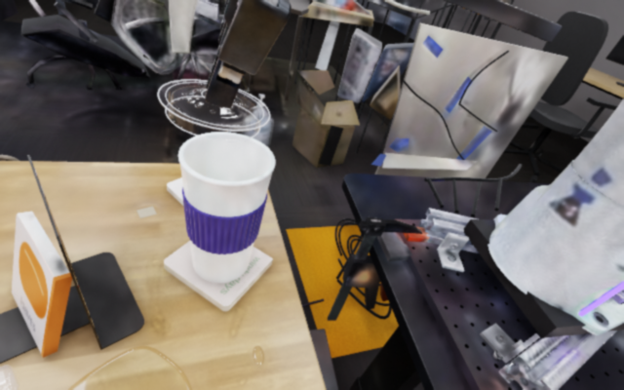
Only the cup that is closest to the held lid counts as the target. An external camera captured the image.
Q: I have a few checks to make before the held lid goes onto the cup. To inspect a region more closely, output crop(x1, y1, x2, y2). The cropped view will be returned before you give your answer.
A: crop(130, 30, 340, 240)
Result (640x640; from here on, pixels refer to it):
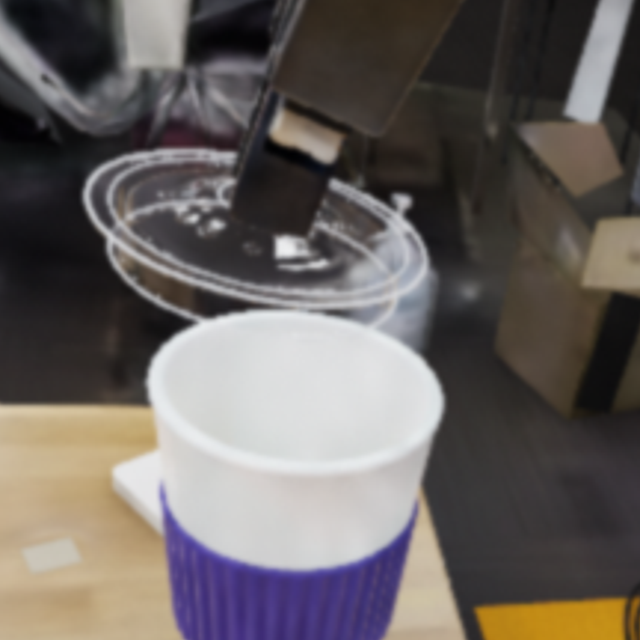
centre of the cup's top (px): (301, 381)
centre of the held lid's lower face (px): (260, 267)
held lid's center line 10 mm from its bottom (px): (264, 236)
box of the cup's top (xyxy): [147, 308, 441, 469]
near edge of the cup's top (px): (300, 469)
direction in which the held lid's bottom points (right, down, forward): [-0.30, 0.77, 0.57]
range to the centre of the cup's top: 31.7 cm
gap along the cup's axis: 33.1 mm
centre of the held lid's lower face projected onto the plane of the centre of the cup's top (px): (256, 363)
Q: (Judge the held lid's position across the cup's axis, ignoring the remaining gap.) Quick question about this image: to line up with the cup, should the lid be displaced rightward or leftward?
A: It should be displaced rightward.
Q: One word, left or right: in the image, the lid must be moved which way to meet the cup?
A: right
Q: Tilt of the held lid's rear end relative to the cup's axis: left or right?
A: right
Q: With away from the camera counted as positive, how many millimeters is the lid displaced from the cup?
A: 8.1 mm
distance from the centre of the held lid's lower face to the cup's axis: 16.1 mm
